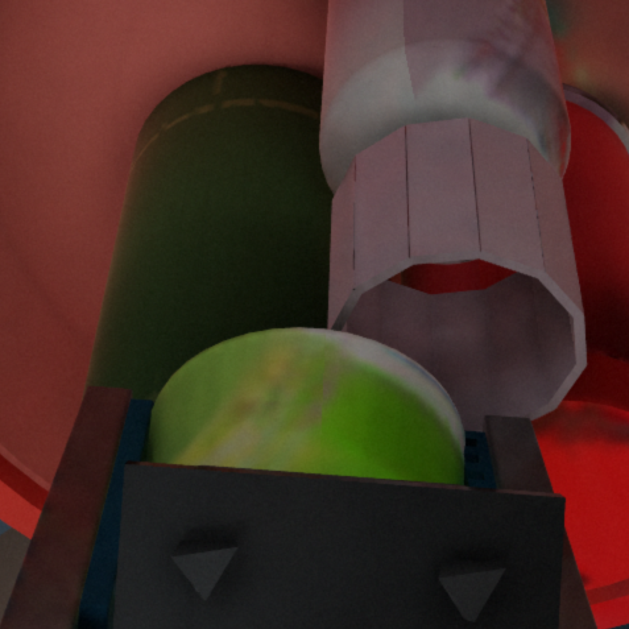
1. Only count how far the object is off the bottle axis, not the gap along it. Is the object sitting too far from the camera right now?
Yes
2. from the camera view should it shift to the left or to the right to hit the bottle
to the right
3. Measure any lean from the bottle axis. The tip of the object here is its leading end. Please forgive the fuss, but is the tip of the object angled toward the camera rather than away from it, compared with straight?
Yes
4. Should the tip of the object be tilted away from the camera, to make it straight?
Yes
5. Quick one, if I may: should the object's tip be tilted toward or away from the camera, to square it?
Away
